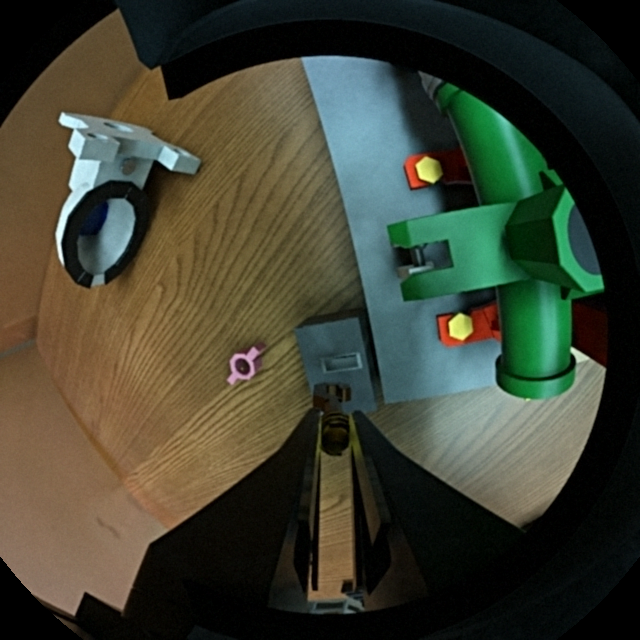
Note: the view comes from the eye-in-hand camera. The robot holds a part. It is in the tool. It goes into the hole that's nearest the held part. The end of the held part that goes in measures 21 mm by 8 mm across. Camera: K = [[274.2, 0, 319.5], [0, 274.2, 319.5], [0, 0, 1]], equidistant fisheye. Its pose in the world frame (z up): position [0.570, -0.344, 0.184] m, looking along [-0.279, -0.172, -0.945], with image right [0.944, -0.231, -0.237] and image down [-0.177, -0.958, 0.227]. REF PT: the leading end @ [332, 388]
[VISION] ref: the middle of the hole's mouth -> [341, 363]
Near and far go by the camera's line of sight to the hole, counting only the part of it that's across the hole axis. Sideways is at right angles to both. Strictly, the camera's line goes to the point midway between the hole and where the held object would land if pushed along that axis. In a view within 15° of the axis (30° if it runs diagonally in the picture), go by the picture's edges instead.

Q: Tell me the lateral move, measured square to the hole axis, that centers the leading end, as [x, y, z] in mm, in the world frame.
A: [4.4, 8.9, 0.0]
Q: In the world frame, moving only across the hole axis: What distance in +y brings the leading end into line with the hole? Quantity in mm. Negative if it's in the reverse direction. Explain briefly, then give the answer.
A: Move right ≈ -1.4 mm, along [0.83, -0.56, 0.00]
Move away from the camera ≈ -9.8 mm, along [-0.56, -0.83, 0.00]
y: -1.4 × -0.56 + -9.8 × -0.83 = 8.9 mm
Final answer: 8.9
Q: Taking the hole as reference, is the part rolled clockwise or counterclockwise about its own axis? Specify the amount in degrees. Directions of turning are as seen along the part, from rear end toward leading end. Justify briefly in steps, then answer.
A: Across its leading end, its midline runs from [320, 388] to [343, 388]
Matched to the hole, that would run from [320, 390] to [343, 386]
So it's rolled about 11° clockwise
Final answer: Clockwise, 11 degrees
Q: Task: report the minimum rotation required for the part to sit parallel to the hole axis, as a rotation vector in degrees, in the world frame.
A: [9, -15, 0]
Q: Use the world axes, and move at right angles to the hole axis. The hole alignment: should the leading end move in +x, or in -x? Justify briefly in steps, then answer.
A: Move right ≈ -1.4 mm, along [0.83, -0.56, 0.00]
Move away from the camera ≈ -9.8 mm, along [-0.56, -0.83, 0.00]
x: -1.4 × 0.83 + -9.8 × -0.56 = 4.3 mm
Final answer: +x
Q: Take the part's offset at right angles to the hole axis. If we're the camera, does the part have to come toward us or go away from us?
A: toward us
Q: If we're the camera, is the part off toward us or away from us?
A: away from us
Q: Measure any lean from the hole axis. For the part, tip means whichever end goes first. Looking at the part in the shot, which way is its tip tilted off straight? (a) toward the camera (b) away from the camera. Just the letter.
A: b
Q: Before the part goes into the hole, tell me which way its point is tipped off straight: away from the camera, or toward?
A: Away
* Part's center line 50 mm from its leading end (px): [334, 419]
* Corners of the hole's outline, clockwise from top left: [323, 359], [356, 354], [358, 367], [326, 371]
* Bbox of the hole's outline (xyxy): [323, 354, 358, 371]
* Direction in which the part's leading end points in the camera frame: [0.03, -0.03, 1.00]
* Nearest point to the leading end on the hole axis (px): [335, 374]
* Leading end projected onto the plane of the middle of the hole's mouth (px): [337, 376]
